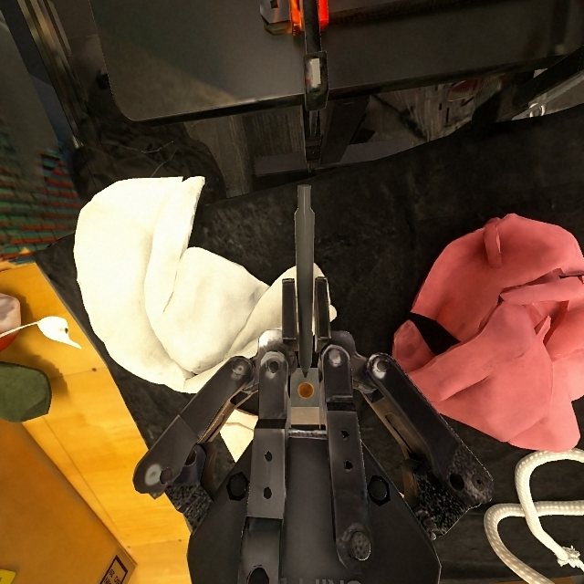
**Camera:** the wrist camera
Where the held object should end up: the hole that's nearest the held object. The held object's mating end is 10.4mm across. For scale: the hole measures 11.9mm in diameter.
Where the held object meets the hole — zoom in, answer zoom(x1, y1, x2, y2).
zoom(260, 330, 360, 430)
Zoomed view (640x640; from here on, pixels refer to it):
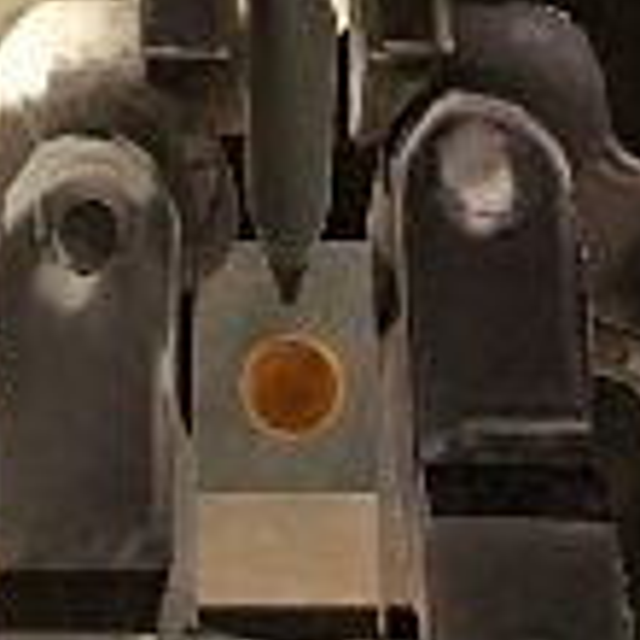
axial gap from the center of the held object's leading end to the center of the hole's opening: 9.7 mm
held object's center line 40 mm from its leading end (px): x=288, y=77
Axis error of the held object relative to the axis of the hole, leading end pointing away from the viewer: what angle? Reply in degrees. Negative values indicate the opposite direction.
-8
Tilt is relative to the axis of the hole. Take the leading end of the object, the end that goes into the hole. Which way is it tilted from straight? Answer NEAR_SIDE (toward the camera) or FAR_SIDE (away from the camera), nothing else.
NEAR_SIDE
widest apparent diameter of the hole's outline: 94 px
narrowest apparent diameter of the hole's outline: 90 px
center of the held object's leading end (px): x=289, y=298
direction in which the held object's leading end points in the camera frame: [0.04, 0.83, 0.56]
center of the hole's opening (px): x=292, y=385
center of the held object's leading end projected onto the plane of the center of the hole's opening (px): x=289, y=335
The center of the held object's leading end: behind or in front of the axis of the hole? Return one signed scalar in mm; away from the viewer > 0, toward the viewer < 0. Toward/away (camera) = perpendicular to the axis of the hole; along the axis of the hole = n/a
+6.7
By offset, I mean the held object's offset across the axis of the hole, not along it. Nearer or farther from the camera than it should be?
farther
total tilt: 8°
